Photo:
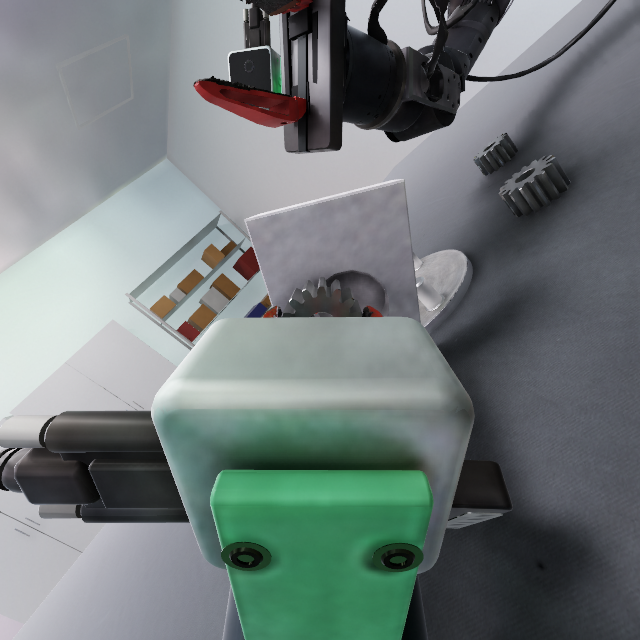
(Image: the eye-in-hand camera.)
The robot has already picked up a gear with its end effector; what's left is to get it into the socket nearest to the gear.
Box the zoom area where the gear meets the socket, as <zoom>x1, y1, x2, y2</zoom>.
<zoom>260, 190, 460, 390</zoom>
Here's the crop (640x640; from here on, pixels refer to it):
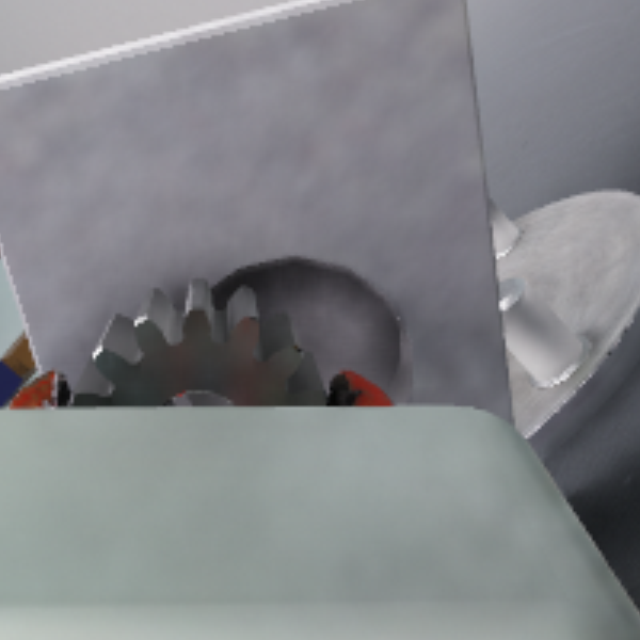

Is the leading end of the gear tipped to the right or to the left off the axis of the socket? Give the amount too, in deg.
Left, 1°

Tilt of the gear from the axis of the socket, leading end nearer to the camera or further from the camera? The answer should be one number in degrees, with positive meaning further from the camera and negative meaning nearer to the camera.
6

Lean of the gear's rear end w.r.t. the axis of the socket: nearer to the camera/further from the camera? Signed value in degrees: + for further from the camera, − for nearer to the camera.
-6

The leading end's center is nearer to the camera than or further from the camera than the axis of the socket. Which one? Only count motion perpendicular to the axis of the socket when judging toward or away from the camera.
Further

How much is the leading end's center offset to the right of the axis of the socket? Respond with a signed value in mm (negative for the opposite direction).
-16.4

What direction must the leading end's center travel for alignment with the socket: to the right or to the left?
Right
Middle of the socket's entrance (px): [290, 376]
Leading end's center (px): [201, 392]
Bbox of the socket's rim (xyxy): [170, 258, 412, 483]
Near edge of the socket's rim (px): [290, 256]
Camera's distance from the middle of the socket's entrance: 18.0 cm
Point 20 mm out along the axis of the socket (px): [296, 421]
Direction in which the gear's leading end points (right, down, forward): [0.03, -0.31, 0.95]
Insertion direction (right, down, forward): [0.04, -0.41, 0.91]
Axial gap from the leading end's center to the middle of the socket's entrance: 4.3 mm
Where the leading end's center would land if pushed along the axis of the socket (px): [202, 383]
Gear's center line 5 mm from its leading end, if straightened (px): [200, 403]
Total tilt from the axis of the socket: 6°
